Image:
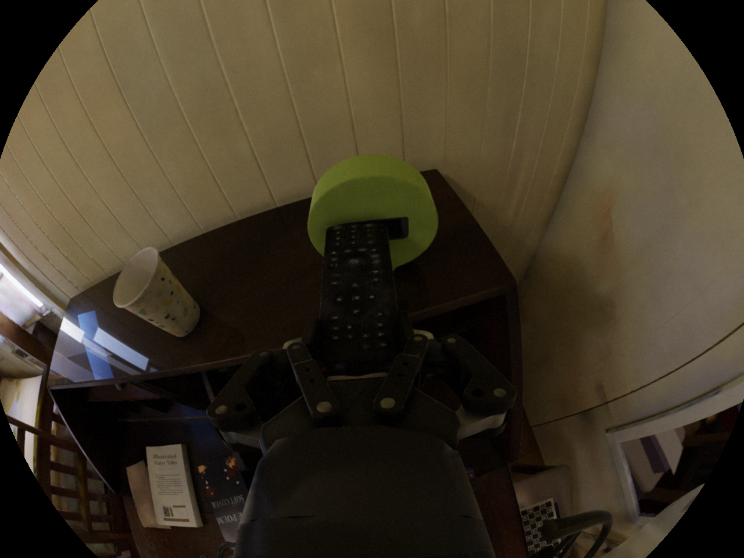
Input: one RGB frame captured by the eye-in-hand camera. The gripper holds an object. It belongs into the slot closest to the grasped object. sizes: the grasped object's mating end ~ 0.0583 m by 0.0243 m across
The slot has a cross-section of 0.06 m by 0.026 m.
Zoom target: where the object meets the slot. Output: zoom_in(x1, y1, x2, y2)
zoom_in(270, 200, 510, 440)
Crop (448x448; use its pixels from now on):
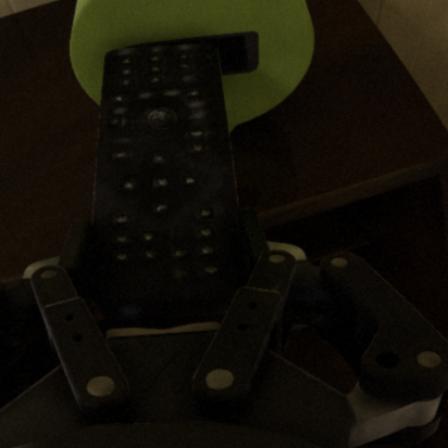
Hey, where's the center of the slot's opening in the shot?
[193, 58]
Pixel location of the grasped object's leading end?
[162, 60]
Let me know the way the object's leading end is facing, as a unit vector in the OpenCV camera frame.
[-0.05, -0.80, 0.60]
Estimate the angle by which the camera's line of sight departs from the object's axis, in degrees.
43
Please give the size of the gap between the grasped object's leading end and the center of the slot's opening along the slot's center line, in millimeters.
4.1
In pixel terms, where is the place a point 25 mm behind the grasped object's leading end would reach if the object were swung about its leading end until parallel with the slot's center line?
[162, 95]
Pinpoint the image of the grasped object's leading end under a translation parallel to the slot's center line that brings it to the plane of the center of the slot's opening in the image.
[162, 54]
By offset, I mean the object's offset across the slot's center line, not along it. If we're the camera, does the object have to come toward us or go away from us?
away from us
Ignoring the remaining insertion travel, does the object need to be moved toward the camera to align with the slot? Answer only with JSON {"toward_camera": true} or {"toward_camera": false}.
{"toward_camera": false}
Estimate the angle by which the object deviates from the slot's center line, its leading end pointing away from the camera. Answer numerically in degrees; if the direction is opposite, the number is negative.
1
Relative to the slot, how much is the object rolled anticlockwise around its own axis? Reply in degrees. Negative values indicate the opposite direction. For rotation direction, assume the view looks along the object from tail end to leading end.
-4
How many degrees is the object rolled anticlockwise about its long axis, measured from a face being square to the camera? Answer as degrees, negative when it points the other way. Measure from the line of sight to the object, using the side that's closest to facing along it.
3
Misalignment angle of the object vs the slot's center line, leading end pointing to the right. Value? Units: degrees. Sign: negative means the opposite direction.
0
